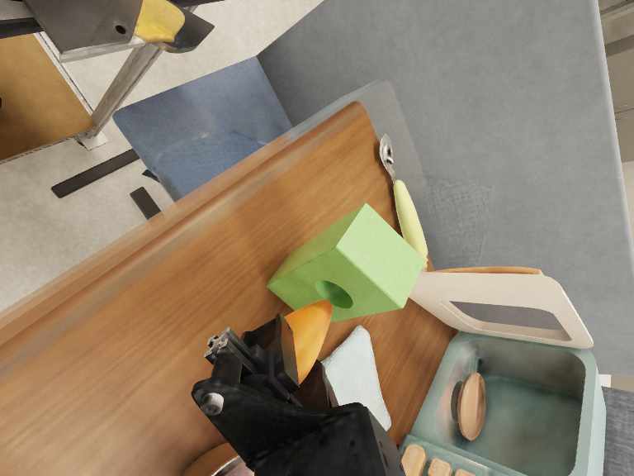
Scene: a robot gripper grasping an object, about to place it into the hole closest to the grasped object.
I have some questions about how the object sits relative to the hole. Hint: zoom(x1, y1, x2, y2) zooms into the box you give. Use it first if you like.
zoom(260, 260, 380, 380)
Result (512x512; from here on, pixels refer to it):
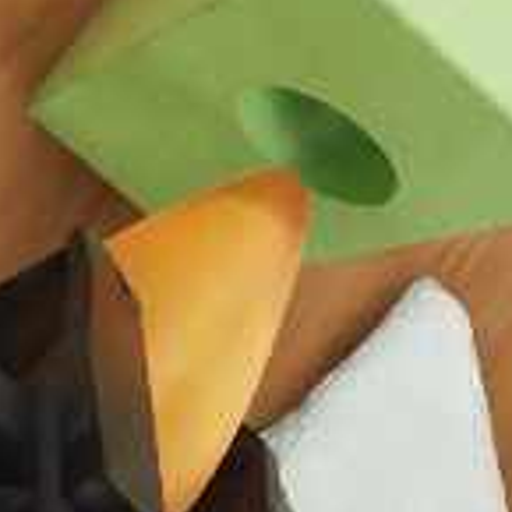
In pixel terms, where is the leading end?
(296, 177)
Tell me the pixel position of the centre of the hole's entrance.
(315, 147)
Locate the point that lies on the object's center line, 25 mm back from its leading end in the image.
(178, 313)
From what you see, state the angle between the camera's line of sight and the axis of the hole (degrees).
64°
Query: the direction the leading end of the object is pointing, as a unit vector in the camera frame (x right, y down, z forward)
[0.62, -0.60, 0.51]
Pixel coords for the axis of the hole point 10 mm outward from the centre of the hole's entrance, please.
(279, 204)
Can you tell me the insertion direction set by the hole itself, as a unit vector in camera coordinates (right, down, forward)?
[0.50, -0.68, 0.53]
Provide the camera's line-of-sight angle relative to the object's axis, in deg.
66°
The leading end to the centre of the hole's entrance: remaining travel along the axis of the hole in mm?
4.0 mm
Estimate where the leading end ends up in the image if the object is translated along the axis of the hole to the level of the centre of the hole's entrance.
(310, 155)
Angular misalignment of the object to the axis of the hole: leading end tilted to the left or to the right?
Right
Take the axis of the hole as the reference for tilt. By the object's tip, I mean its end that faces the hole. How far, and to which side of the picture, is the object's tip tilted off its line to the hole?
8° to the right
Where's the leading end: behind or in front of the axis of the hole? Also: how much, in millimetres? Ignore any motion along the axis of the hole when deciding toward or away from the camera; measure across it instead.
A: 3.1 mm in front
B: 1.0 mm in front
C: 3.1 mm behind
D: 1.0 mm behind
C
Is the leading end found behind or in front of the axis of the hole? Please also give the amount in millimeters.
Behind, 3.1 mm
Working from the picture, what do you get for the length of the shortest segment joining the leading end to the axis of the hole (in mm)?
3.1 mm
